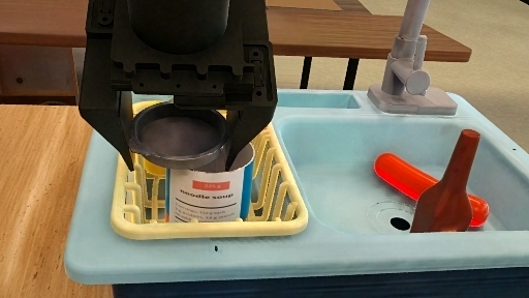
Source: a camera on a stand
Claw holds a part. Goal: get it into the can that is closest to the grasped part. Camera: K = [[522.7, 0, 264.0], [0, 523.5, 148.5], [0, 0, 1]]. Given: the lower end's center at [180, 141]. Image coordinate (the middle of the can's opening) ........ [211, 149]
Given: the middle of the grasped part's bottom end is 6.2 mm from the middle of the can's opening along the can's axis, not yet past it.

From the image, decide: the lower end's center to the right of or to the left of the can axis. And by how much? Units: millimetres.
21.4 mm left

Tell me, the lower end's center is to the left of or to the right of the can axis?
left

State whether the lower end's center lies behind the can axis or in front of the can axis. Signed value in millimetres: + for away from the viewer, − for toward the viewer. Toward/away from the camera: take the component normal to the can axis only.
-1.8

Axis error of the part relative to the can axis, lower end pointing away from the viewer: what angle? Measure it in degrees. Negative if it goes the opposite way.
8

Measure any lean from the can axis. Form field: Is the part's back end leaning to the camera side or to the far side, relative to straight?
The back end leans 8° to the camera side.

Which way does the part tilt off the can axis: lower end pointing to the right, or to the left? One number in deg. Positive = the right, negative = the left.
1

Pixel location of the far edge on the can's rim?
[211, 129]

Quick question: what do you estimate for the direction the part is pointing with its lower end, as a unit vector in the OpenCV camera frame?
[-0.11, 0.78, 0.61]

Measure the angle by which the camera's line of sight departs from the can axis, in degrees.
59

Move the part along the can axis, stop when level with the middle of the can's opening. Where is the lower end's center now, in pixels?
[180, 149]

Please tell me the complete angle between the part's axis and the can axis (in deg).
8
